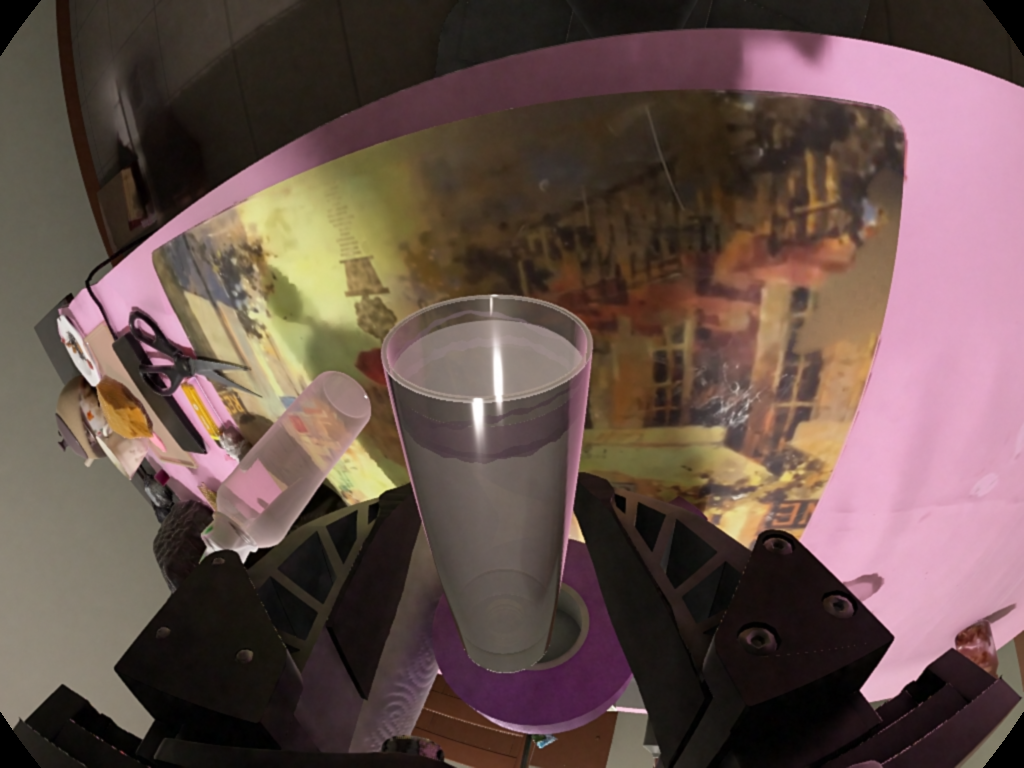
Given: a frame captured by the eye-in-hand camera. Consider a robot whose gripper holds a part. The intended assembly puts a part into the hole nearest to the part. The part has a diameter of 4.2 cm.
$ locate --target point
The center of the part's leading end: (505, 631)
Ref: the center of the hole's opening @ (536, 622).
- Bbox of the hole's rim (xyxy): [491, 583, 582, 663]
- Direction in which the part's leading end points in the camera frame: [0.01, 0.82, 0.58]
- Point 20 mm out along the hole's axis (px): (531, 605)
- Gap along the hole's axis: 6.3 mm
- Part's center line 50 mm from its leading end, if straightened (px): (483, 583)
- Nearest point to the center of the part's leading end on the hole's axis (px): (535, 617)
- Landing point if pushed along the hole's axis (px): (507, 635)
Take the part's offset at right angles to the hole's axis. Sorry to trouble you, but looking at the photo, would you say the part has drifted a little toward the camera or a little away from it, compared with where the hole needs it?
toward
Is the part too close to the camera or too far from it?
Too close
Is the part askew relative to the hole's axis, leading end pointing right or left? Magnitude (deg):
Left, 8°
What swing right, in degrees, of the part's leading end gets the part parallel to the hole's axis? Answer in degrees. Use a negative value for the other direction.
8
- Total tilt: 8°
